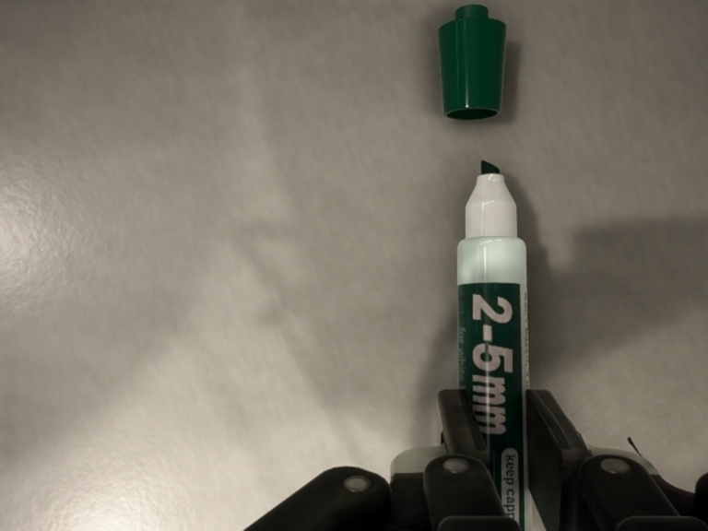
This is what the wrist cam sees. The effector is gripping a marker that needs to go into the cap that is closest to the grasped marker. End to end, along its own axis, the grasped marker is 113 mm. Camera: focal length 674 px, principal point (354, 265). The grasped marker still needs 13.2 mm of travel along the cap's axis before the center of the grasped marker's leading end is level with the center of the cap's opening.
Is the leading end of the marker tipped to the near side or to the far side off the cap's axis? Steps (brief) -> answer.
If it were straight, the marker would be seen about 81° from end-on
It's seen about 74° from end-on
Its tail end leans 81 - 74 = 7° to the near side, so its leading end points to the far side
Answer: far side
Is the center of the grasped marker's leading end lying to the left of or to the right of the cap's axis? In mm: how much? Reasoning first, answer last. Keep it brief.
Leading end at (486, 159), cap at (472, 114)
Gap along the axis ≈ 13.2 mm
Pushed straight in, it lands at (486, 109)
Its miss has a component of 14.3 px right
Scale that way ≈ 3.81 px/mm
Offset = 14.3 / 3.81 = 3.8 mm
Answer: 3.8 mm right
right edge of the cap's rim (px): (497, 113)
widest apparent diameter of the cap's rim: 50 px
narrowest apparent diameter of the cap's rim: 11 px
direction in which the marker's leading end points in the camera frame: [0.01, -0.99, 0.13]
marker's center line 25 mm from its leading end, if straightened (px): (487, 254)
